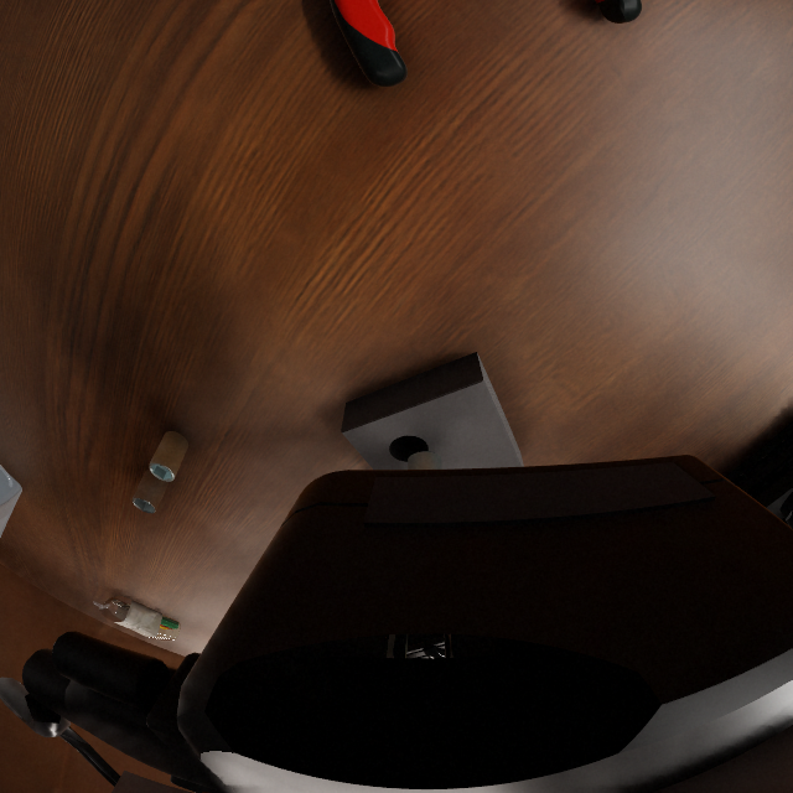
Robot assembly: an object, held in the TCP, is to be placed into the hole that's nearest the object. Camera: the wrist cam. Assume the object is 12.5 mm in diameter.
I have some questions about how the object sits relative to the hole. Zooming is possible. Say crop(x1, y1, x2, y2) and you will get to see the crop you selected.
crop(350, 370, 480, 500)
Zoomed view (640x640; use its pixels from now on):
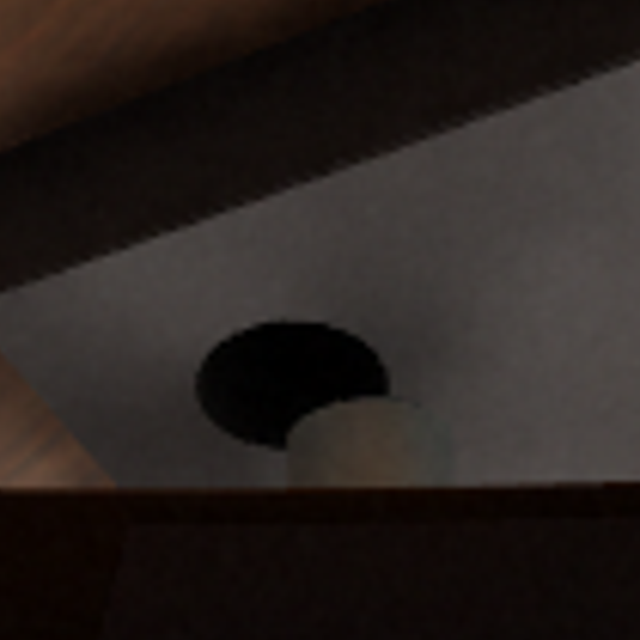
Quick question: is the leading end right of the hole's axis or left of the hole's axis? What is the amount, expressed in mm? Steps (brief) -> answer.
Leading end at (370, 435), hole at (292, 387)
Gap along the axis ≈ 5.0 mm
Pushed straight in, it lands at (369, 385)
Its miss has a component of 76.9 px right
Scale that way ≈ 13.08 px/mm
Offset = 76.9 / 13.08 = 5.9 mm
Answer: Right, 5.9 mm
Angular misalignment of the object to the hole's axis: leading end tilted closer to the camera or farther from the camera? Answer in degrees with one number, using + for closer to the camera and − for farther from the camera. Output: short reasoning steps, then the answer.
If it were straight, the object would be seen about 49° from end-on
It's seen about 60° from end-on
Its tail end leans 60 - 49 = 11° farther from the camera, so its leading end points closer to the camera
Answer: +11
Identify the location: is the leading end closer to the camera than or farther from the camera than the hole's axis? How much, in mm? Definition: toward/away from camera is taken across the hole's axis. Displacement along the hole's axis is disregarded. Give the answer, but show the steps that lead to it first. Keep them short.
Leading end at (370, 435), hole at (292, 387)
Gap along the axis ≈ 5.0 mm
Pushed straight in, it lands at (369, 385)
Its miss has a component of 0.6 px closer to the camera
Scale that way ≈ 8.74 px/mm
Offset = 0.6 / 8.74 = 0.1 mm
Answer: Closer, 0.1 mm
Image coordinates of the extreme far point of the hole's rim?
(294, 449)
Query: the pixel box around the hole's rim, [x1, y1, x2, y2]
[196, 320, 387, 449]
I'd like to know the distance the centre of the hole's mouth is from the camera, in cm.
14.9 cm
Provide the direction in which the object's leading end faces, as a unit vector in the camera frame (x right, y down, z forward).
[0.02, -0.78, 0.63]
